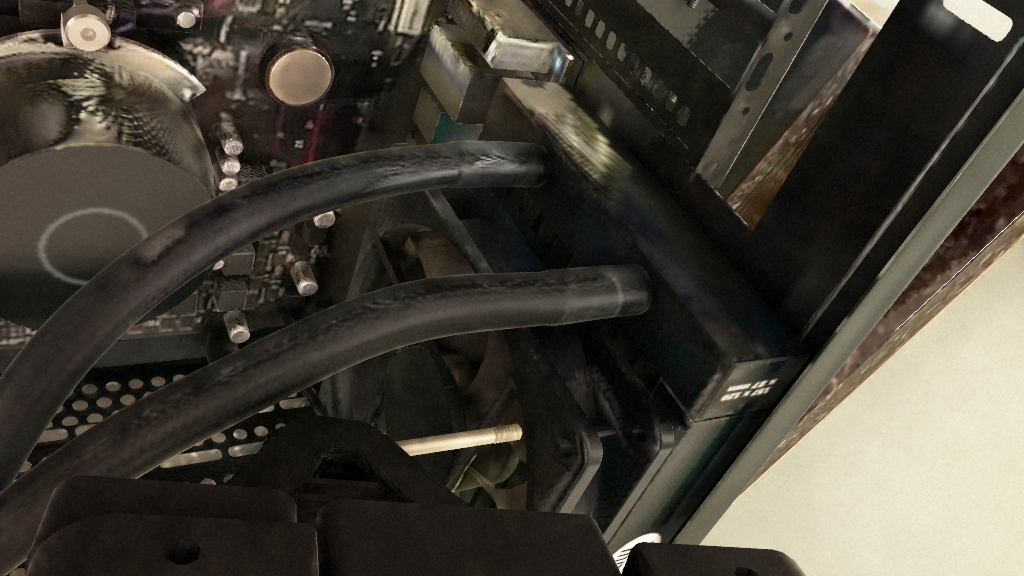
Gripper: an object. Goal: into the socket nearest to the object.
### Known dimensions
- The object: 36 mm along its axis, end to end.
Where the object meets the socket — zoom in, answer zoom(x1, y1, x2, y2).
zoom(360, 260, 650, 550)
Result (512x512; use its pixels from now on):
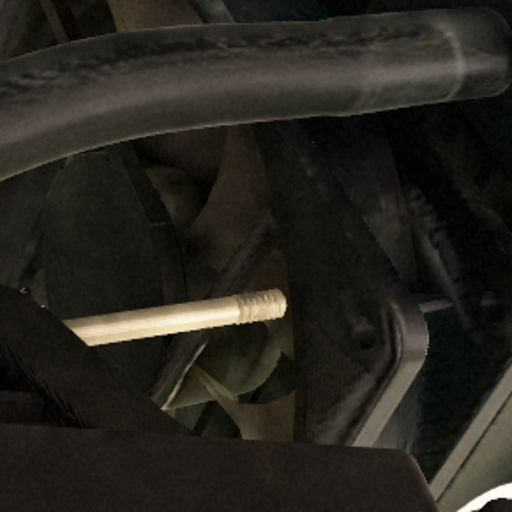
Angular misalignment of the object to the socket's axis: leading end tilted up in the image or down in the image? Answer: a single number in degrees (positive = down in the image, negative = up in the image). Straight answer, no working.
+1
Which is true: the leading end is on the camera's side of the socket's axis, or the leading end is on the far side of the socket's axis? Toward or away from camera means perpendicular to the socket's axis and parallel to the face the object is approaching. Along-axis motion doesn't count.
camera's side
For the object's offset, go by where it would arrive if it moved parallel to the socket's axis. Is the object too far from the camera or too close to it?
Too close to the camera, by 2.9 mm.
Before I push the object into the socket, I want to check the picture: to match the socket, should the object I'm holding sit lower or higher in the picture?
lower
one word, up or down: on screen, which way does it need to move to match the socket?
down
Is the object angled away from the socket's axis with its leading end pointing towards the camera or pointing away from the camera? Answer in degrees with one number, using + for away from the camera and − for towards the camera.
-1
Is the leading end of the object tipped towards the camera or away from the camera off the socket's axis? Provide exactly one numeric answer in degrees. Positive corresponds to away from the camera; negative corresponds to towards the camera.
-1
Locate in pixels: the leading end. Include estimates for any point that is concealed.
(281, 302)
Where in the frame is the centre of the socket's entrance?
(364, 333)
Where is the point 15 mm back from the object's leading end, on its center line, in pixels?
(168, 319)
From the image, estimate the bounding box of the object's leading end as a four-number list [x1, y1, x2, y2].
[273, 288, 288, 317]
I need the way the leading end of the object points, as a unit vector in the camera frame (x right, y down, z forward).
[0.86, -0.04, 0.51]
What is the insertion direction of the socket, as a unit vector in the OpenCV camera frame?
[0.85, -0.06, 0.53]
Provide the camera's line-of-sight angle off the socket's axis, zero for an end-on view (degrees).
56°
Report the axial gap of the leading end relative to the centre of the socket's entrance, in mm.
13.0 mm
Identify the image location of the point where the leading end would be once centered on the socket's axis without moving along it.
(276, 350)
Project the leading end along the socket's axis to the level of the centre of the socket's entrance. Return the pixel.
(369, 287)
